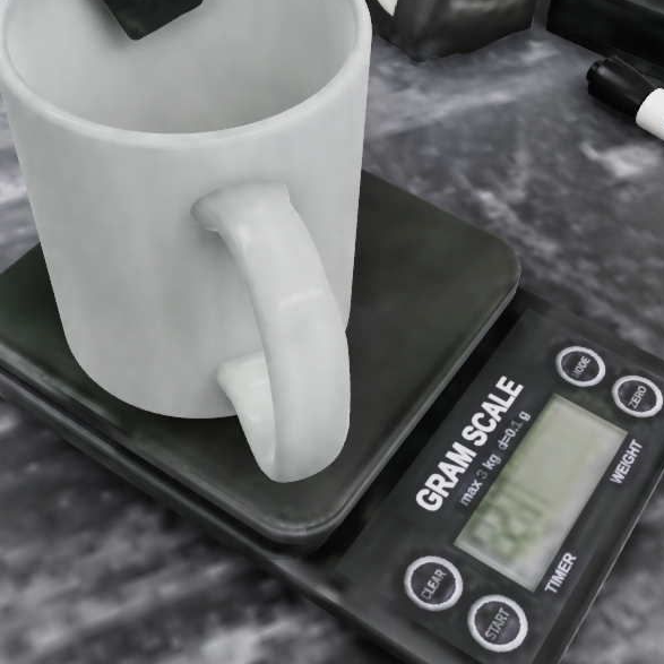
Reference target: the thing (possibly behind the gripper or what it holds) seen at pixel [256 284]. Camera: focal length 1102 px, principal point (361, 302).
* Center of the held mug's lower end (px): (208, 304)
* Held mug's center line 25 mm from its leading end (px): (203, 243)
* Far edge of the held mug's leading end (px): (208, 205)
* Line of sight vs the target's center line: 41°
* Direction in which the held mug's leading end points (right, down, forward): [-0.05, 0.65, 0.76]
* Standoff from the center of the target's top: 13 mm
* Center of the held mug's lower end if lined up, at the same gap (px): (256, 253)
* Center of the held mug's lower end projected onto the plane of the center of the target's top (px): (209, 334)
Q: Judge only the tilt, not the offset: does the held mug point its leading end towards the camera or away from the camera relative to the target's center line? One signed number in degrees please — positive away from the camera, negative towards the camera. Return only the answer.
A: 0
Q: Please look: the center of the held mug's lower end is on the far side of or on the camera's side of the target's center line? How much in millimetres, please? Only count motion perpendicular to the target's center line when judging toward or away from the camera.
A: 19 mm to the camera's side
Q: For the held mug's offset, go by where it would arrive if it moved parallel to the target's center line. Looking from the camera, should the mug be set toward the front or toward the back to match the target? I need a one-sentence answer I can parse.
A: It should be set toward the back.
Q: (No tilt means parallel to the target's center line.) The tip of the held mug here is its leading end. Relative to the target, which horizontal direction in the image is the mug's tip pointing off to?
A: Right
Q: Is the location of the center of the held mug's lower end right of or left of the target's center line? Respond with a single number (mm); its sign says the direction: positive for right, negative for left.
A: -14
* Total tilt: 2°
